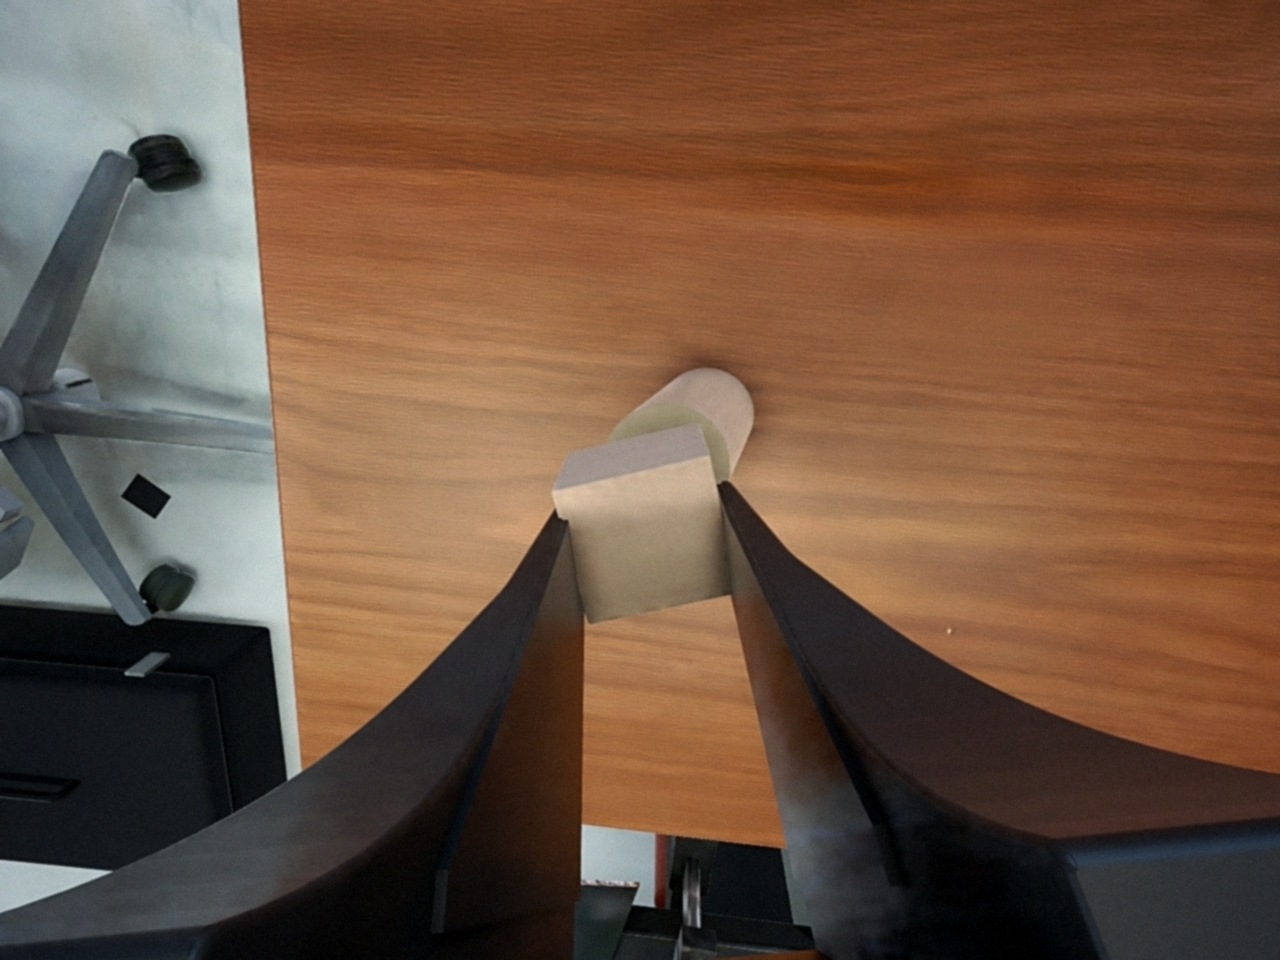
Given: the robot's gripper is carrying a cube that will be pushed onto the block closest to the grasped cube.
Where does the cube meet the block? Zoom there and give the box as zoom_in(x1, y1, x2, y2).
zoom_in(520, 310, 820, 610)
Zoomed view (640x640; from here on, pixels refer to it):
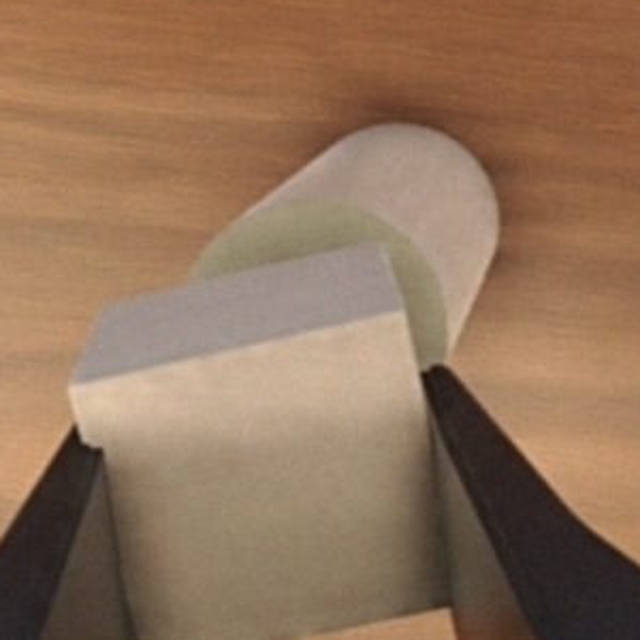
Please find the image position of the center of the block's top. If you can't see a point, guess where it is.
[312, 333]
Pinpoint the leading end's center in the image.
[270, 397]
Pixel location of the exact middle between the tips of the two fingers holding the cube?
[258, 410]
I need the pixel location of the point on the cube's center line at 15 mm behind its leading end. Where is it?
[271, 448]
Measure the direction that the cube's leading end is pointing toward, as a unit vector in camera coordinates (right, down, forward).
[0.00, -0.30, 0.95]
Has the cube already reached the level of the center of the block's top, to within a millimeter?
No
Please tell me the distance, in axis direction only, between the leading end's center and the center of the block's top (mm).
15.3 mm
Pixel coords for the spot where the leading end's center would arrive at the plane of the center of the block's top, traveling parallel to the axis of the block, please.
[278, 355]
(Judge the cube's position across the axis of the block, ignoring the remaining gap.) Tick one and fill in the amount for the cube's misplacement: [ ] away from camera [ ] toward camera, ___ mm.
Away from camera, 3.2 mm
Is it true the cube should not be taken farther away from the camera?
Yes
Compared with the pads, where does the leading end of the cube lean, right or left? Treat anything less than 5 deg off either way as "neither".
neither
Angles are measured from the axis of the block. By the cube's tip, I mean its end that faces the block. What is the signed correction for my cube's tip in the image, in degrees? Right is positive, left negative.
4°
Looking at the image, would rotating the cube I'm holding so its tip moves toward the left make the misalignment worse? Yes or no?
Yes
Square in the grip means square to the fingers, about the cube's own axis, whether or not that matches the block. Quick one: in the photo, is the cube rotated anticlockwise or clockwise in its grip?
It's rotated anticlockwise in its grip.
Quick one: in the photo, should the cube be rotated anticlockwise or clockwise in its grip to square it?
It should be rotated clockwise in its grip.
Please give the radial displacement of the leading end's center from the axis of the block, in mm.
4.8 mm
